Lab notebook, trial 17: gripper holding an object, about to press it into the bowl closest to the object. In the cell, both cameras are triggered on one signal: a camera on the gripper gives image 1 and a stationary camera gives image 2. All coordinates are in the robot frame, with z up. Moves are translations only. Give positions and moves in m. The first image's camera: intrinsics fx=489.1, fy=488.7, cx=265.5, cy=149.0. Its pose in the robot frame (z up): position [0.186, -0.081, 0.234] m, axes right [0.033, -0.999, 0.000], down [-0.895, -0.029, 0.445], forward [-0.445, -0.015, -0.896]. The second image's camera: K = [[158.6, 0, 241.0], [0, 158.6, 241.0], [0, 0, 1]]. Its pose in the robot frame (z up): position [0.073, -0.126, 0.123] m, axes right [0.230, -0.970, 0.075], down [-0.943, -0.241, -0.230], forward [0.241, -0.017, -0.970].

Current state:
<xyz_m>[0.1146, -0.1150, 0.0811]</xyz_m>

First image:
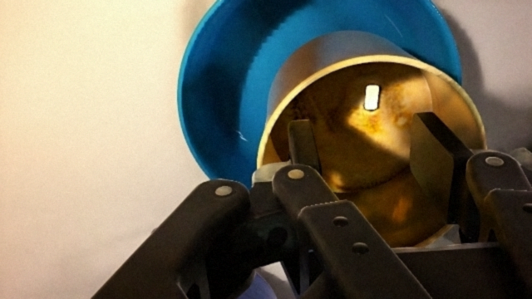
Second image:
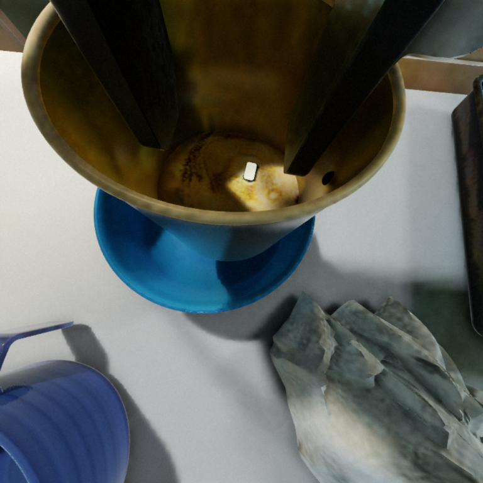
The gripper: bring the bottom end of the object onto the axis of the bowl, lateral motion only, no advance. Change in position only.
[0.0002, 0.0106, 0.0000]
